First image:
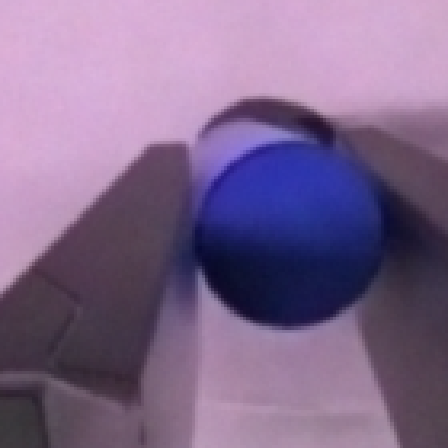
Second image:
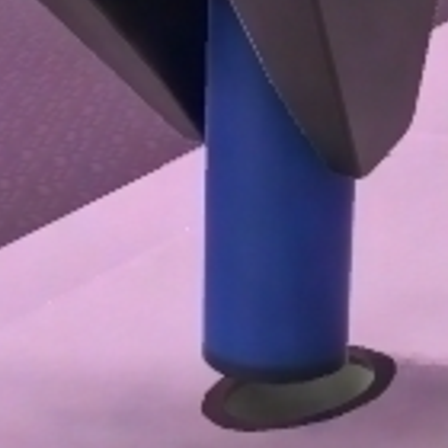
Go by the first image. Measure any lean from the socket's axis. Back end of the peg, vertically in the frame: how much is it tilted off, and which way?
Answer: 9°, up

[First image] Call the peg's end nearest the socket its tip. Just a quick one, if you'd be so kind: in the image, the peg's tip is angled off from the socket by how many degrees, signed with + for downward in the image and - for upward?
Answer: +9°

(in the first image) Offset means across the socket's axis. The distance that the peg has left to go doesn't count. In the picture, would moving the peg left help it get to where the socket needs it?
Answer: No

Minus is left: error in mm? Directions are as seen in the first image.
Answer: -3.1 mm

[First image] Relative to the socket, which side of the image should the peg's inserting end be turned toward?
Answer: Right

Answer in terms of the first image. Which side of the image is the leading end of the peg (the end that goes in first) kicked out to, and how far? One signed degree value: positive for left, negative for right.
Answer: 10°

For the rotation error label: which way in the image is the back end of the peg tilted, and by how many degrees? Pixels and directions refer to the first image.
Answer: Right, 10°
